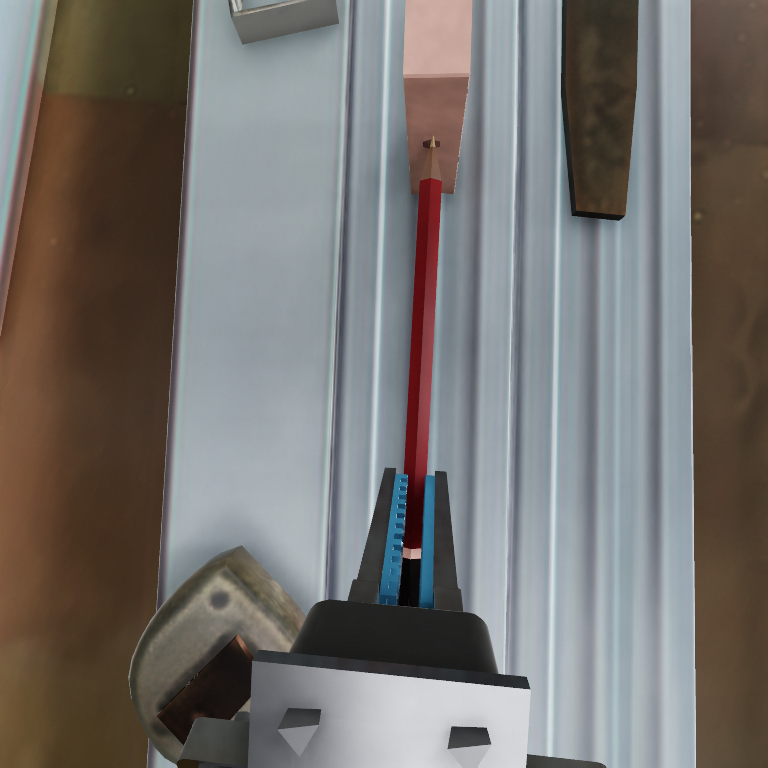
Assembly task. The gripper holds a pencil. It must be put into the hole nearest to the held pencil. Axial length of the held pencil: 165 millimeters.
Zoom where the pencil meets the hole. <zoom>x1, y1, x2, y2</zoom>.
<zoom>370, 80, 520, 230</zoom>
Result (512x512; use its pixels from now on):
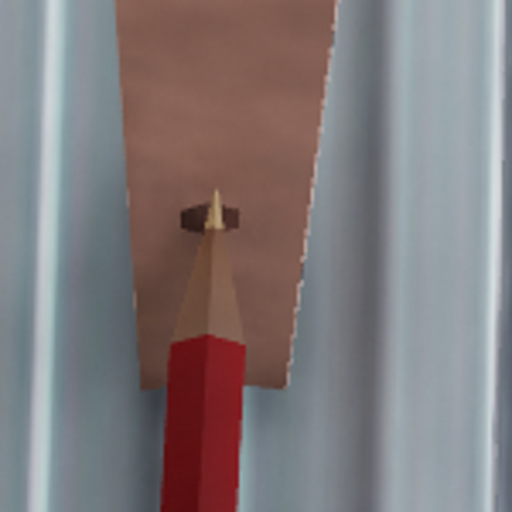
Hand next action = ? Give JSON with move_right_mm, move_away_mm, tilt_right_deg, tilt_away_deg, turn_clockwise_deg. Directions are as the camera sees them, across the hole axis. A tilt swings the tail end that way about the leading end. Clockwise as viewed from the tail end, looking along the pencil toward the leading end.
{"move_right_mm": -0.5, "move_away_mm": 7.3, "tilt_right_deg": 1, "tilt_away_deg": 1, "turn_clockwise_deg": 0}
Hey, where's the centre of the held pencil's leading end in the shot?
x=216, y=191
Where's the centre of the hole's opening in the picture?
x=209, y=219
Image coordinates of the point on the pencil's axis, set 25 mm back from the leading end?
x=202, y=446
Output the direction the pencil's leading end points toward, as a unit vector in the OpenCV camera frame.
[0.06, -1.00, 0.06]
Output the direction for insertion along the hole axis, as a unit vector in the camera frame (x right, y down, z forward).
[0.04, -1.00, 0.04]
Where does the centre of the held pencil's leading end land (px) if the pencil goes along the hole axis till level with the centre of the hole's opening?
x=216, y=179
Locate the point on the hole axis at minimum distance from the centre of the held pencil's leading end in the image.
x=209, y=231
